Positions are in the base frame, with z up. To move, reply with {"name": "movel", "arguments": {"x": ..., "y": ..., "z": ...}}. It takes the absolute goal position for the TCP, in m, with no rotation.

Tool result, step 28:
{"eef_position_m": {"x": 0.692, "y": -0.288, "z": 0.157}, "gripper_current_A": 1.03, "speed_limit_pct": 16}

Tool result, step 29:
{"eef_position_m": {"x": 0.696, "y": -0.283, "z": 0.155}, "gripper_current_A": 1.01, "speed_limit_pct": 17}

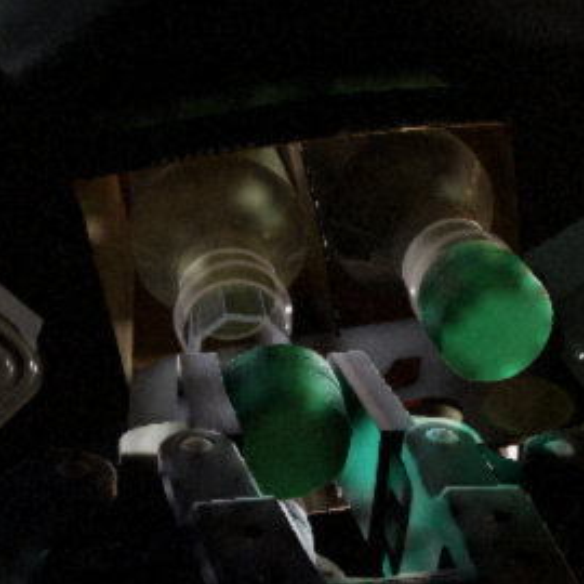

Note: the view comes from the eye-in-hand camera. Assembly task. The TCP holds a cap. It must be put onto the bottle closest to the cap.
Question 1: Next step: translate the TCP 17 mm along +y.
{"name": "movel", "arguments": {"x": 0.696, "y": -0.266, "z": 0.155}}
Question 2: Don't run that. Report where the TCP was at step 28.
{"x": 0.692, "y": -0.288, "z": 0.157}
